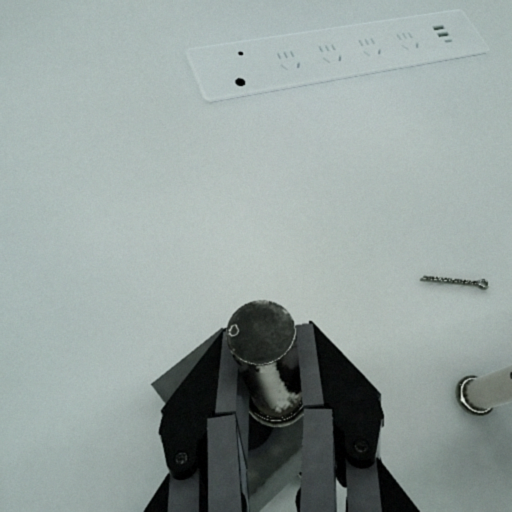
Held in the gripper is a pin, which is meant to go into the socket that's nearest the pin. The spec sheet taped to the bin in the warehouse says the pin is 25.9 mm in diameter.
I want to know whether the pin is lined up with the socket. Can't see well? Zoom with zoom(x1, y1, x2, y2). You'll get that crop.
zoom(170, 292, 390, 512)
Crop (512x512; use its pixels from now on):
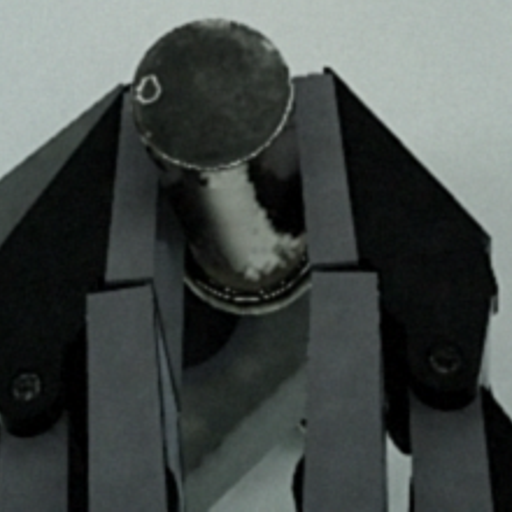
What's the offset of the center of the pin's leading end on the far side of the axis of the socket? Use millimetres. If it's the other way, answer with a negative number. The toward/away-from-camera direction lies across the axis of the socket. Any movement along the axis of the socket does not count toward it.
-6
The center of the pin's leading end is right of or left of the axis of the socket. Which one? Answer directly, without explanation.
right
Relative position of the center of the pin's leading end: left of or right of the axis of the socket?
right
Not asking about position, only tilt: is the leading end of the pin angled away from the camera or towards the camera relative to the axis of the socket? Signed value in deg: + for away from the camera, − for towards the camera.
4
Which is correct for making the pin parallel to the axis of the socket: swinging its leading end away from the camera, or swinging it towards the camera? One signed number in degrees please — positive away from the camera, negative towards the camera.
-4
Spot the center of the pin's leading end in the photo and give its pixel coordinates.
(250, 236)
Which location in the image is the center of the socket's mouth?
(173, 297)
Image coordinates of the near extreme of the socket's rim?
(195, 365)
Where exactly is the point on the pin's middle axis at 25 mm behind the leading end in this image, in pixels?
(237, 191)
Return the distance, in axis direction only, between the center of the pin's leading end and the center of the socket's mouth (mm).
33
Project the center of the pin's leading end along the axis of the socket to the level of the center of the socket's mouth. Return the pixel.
(264, 296)
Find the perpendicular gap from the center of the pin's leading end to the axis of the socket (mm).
18
